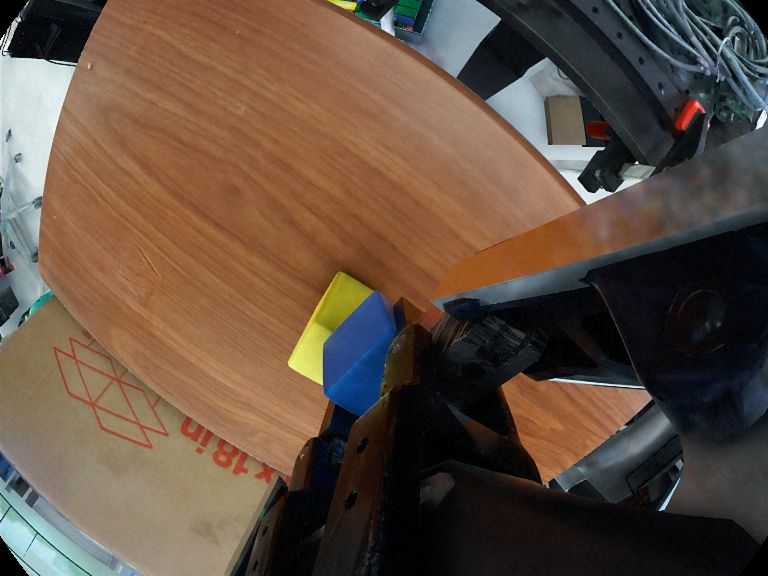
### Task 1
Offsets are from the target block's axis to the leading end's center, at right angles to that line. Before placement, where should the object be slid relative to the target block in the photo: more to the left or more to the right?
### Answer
It should be slid more to the left.
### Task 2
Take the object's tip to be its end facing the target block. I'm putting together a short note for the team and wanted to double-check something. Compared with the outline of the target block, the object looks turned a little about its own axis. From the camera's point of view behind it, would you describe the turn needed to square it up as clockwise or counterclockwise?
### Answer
Counterclockwise
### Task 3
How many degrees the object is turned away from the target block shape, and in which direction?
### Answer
13° clockwise
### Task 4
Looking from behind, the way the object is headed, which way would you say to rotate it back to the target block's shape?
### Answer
Counterclockwise.
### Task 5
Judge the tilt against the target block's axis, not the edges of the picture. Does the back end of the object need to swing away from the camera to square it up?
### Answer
Yes
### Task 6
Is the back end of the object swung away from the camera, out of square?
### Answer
No
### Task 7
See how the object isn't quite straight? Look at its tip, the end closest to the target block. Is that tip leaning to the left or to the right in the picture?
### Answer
Left
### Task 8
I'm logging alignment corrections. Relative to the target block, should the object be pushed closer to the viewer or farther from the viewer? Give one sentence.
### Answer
It should be pushed farther from the viewer.
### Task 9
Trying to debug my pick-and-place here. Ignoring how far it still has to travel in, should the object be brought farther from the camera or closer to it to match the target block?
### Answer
Farther
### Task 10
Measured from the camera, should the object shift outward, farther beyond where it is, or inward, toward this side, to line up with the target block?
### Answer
Outward
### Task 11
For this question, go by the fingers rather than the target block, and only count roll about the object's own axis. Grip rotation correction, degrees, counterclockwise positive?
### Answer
+8°
